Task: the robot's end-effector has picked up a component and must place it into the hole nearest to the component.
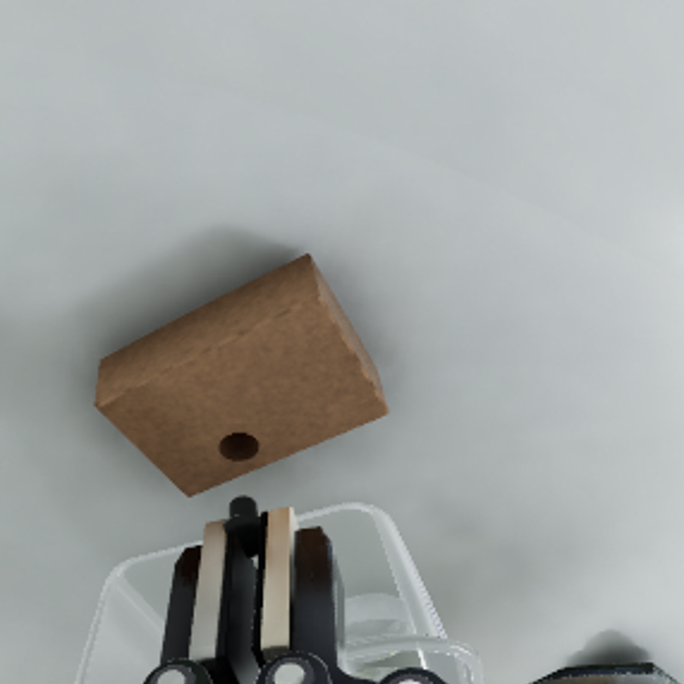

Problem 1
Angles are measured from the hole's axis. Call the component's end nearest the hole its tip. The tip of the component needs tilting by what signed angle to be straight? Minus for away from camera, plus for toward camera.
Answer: +7°
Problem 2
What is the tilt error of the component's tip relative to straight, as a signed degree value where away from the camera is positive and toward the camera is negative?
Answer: +7°
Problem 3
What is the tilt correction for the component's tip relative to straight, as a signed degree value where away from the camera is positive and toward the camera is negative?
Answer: -7°
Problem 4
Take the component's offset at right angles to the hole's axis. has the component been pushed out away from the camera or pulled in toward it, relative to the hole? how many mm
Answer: pushed out away from the camera, 4.9 mm
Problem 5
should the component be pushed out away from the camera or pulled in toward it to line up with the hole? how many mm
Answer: pulled in toward the camera, 4.9 mm
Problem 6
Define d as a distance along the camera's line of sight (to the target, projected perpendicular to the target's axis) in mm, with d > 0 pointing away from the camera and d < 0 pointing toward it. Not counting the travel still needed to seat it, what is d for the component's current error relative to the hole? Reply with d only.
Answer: 4.9
